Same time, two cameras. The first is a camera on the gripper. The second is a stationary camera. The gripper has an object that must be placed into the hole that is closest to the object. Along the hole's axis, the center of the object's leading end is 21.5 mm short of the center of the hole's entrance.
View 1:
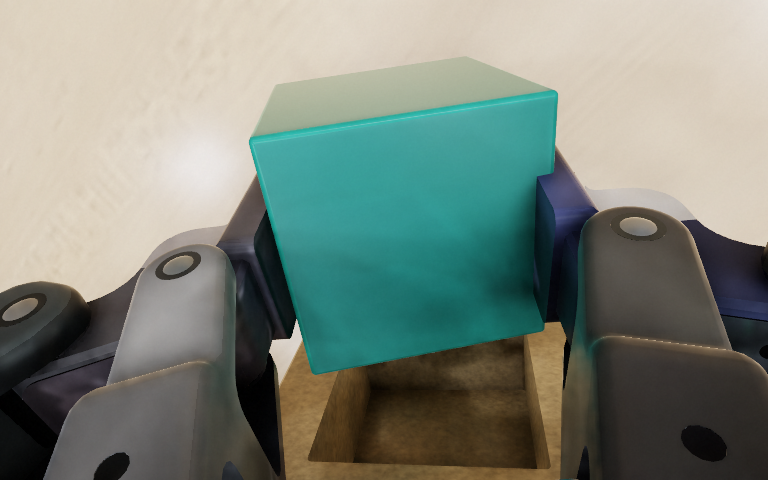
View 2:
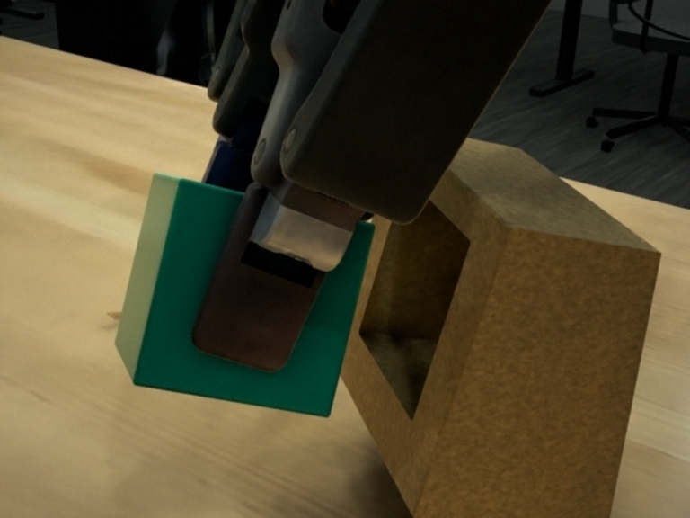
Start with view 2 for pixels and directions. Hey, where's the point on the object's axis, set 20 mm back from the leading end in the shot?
(246, 290)

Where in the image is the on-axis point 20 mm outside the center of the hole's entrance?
(333, 281)

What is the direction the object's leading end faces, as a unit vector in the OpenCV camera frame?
[0.92, 0.21, 0.32]

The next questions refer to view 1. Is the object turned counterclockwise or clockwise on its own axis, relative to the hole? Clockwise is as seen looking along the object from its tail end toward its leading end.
counterclockwise

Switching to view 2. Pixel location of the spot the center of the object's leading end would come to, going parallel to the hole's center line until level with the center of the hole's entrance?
(406, 317)

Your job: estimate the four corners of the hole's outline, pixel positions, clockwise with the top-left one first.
(405, 173), (470, 241), (411, 423), (358, 332)

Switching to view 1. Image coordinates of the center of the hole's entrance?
(430, 377)

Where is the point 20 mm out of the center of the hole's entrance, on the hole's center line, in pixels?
(421, 307)

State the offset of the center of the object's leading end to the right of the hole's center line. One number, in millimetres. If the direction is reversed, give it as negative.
-2

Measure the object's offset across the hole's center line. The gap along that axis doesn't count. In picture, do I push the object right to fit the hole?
Yes

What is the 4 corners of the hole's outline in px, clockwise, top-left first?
(356, 320), (523, 315), (552, 470), (306, 461)

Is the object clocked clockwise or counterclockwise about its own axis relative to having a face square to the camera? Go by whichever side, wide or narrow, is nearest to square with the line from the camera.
counterclockwise

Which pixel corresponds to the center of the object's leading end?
(409, 287)

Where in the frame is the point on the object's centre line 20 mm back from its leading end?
(400, 208)

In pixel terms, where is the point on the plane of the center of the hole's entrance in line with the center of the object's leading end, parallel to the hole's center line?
(420, 361)

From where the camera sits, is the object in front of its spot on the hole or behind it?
behind

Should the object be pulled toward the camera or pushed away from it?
pulled

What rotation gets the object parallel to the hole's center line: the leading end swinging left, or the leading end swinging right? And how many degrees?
2° right

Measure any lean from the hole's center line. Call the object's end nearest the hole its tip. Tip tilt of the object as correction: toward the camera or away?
As correction, the tip should be tilted 4° toward the camera.

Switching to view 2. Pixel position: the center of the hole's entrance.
(408, 292)

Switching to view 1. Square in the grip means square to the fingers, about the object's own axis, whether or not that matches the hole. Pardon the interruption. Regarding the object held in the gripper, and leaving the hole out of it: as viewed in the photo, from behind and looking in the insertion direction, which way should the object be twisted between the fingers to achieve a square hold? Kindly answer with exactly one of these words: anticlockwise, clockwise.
clockwise

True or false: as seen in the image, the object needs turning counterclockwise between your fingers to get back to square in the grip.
False

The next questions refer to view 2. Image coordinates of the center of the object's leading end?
(325, 306)

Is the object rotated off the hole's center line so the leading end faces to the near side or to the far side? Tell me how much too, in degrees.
1° to the near side

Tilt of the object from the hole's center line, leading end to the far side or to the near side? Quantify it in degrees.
1° to the near side

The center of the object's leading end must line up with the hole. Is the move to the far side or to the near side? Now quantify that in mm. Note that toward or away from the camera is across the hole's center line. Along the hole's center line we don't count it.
1 mm to the far side
